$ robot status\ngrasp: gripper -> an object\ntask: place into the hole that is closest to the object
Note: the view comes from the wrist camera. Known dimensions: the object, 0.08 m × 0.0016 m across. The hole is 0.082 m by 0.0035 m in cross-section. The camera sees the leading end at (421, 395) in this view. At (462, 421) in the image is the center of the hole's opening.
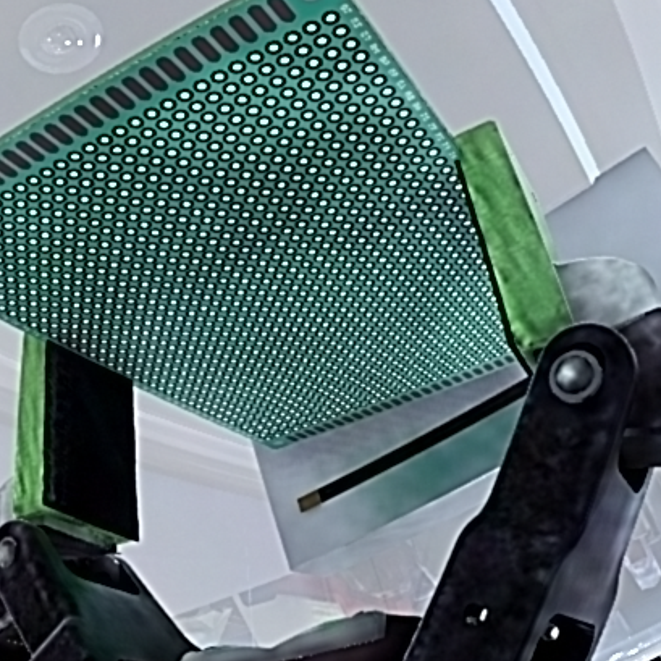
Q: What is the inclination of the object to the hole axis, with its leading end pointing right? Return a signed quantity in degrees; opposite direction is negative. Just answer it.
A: -1
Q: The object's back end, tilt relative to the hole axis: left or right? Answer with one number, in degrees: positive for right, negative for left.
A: +1
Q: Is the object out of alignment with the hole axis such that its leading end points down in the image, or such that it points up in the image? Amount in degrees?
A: 0°
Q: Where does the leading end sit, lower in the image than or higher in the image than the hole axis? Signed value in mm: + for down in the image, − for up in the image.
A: -4.9
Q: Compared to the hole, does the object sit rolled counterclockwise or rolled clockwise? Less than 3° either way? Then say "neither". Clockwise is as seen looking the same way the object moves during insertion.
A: Clockwise
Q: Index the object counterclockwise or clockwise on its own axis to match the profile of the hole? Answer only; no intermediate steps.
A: Counterclockwise
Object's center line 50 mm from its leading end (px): (315, 320)
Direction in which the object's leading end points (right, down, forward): [0.46, 0.47, 0.75]
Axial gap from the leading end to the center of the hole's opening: 10.1 mm
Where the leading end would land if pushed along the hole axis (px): (437, 406)
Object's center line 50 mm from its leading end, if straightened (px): (312, 323)
